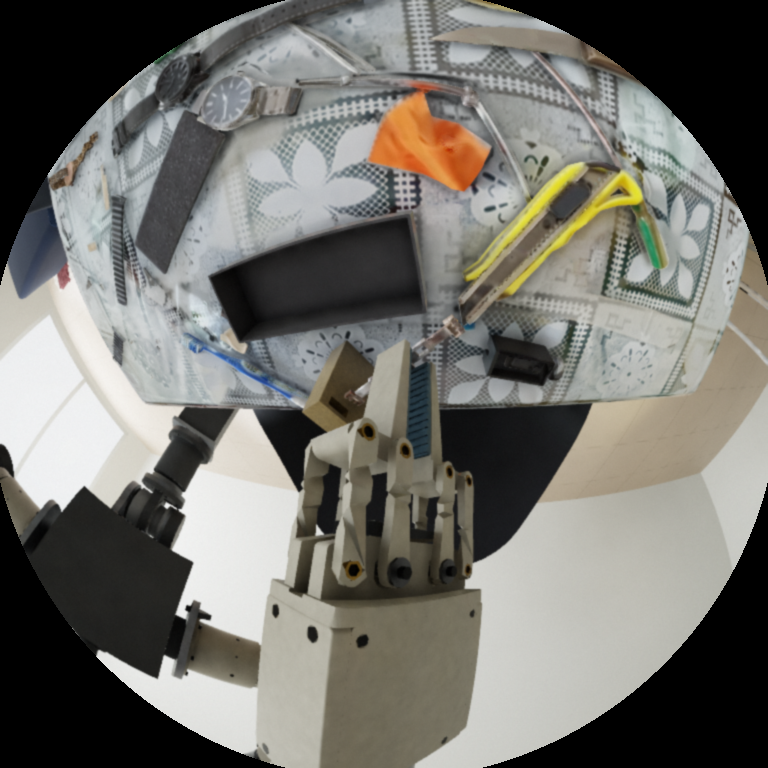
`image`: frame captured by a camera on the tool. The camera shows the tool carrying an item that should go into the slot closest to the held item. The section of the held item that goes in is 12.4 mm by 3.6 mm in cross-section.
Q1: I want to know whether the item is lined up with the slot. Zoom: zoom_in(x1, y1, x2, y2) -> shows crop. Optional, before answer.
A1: zoom_in(300, 350, 400, 450)
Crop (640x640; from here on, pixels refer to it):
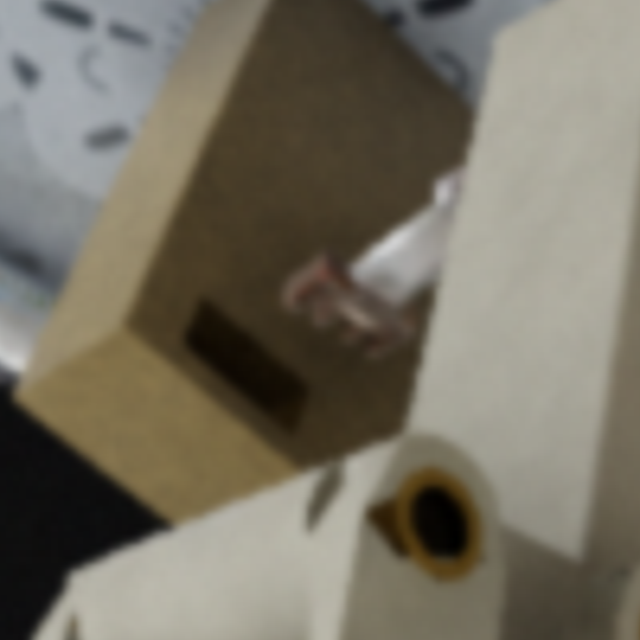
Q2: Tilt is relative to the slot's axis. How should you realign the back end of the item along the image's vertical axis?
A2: Tilt it down
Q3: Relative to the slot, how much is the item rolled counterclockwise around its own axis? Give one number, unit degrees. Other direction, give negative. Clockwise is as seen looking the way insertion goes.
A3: 13
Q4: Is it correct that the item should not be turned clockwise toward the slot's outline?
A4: No
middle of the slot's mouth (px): (248, 366)
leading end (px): (330, 322)
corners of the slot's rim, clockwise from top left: (201, 293), (311, 387), (295, 438), (181, 344)
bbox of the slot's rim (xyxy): [181, 293, 311, 438]
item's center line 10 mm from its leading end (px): (399, 272)
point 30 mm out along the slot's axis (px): (460, 246)
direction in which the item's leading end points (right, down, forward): [-0.73, 0.51, 0.46]
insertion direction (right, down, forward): [-0.75, 0.42, 0.50]
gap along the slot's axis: 11.5 mm
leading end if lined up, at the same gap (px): (324, 323)
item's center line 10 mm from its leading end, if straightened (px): (401, 281)
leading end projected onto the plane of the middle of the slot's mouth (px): (254, 365)
